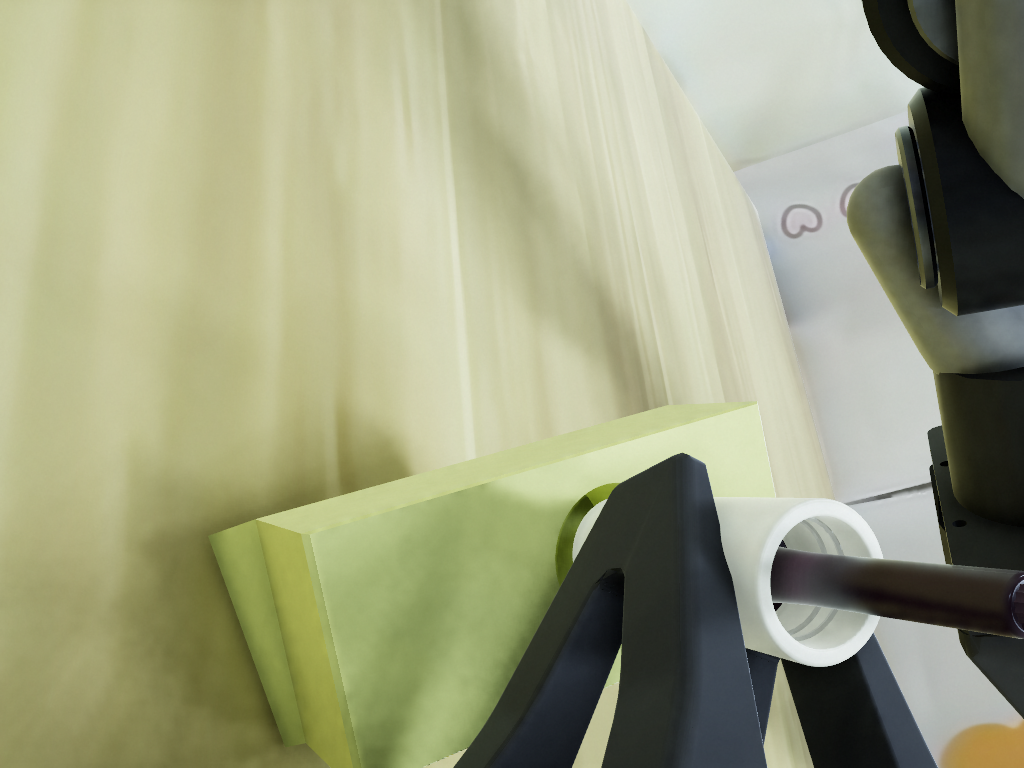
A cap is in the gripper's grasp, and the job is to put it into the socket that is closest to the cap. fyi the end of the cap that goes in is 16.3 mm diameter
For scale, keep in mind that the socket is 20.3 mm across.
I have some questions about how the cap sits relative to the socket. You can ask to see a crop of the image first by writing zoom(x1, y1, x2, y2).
zoom(444, 188, 1024, 768)
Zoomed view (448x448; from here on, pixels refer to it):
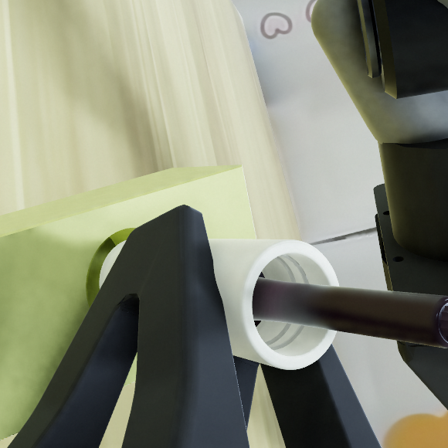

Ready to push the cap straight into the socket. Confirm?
No. Tilt the cap's tail end 4.7° further from the camera, pivoting on its leading end. Then slide it straight in.
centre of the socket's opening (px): (133, 283)
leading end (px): (136, 281)
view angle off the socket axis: 35.0°

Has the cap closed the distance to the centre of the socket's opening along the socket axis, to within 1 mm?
yes
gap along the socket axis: 1.0 mm
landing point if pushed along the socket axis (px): (133, 281)
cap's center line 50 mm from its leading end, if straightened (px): (370, 324)
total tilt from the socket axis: 4.8°
